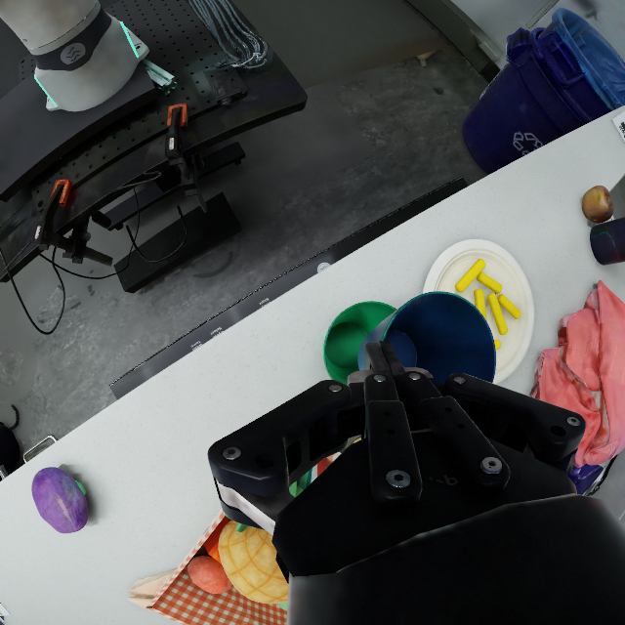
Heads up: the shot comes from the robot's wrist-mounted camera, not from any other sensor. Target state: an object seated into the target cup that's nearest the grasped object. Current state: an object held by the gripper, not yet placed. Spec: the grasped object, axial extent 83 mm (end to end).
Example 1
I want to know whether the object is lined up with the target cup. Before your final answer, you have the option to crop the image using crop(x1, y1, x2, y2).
crop(280, 260, 480, 460)
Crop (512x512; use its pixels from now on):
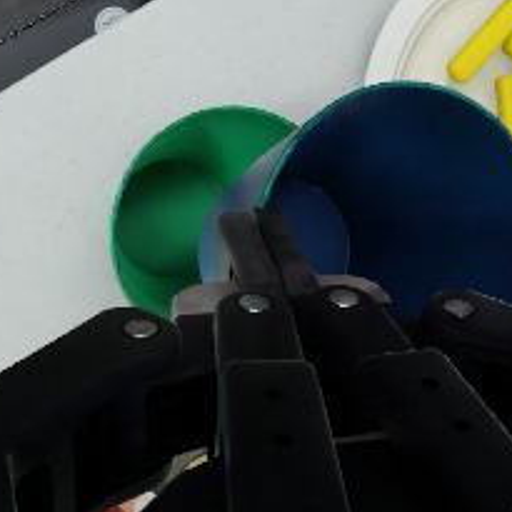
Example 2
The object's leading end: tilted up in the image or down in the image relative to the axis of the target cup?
down
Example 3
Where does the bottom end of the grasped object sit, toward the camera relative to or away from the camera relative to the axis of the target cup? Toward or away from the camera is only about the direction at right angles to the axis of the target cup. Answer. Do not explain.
away
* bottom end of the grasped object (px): (276, 252)
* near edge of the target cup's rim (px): (118, 203)
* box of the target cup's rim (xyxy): [115, 110, 345, 353]
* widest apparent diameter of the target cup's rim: 244 px
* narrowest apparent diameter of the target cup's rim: 228 px
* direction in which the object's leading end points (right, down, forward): [-0.15, 0.11, 0.98]
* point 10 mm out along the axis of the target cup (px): (246, 235)
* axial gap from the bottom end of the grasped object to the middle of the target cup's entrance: 4 mm
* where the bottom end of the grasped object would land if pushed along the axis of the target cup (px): (272, 251)
